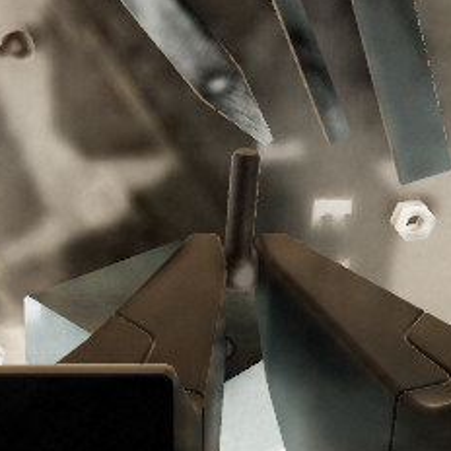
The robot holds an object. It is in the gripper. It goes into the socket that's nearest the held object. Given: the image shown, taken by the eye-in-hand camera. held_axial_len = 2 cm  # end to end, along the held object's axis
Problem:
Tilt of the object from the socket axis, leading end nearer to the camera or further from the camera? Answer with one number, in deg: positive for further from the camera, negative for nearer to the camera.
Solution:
2.1

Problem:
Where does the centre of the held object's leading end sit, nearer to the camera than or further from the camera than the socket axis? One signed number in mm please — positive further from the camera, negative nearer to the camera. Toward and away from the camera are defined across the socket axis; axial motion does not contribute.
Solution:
3.8

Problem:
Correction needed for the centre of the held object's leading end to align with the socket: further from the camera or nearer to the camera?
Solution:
nearer

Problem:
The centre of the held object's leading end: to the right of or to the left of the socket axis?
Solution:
right

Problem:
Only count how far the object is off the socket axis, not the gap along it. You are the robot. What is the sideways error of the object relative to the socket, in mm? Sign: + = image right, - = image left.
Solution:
+3.7 mm

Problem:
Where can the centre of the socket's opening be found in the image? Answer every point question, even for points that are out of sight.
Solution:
x=205, y=346

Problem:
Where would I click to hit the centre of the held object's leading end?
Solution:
x=235, y=282

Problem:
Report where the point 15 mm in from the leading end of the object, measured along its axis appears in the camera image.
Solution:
x=243, y=186

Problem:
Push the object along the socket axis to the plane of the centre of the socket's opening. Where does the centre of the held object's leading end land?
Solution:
x=231, y=335
